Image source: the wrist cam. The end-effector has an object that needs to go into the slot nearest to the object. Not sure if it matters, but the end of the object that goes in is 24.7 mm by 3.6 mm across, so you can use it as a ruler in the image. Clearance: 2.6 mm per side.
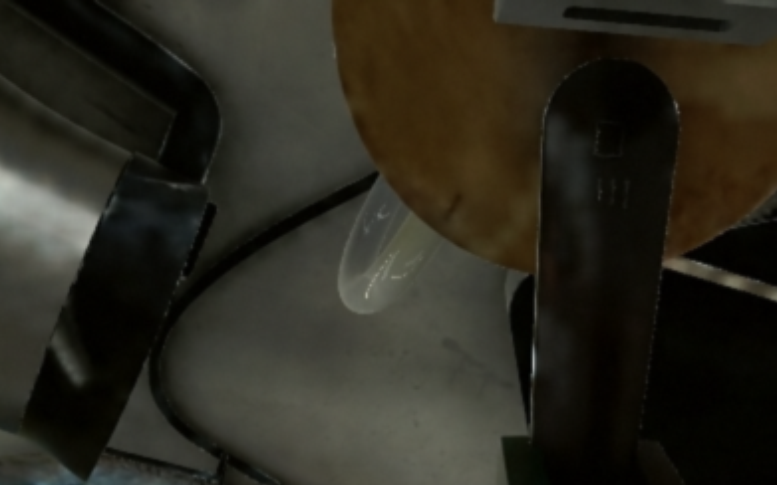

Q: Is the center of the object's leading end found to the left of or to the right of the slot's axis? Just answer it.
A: Left
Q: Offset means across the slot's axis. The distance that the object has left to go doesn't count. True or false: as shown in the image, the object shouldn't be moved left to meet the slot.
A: True
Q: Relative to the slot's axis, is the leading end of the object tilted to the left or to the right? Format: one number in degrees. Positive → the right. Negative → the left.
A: -1
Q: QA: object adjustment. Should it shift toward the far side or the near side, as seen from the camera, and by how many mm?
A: Near side, 2 mm
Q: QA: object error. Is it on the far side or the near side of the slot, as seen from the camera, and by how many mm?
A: Far side, 2 mm
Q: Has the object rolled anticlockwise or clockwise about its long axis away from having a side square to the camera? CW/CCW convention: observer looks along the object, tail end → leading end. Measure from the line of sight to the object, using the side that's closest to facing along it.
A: Clockwise
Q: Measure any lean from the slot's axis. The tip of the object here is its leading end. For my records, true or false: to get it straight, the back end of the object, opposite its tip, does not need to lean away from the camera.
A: False
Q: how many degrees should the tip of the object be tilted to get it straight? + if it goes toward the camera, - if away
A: +7°
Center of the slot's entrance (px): (649, 19)
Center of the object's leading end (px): (617, 60)
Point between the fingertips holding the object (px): (572, 484)
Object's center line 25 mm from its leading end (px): (604, 206)
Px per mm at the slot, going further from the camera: 1.5
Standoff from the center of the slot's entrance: 6 mm
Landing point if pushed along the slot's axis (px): (621, 21)
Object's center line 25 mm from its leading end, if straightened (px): (601, 207)
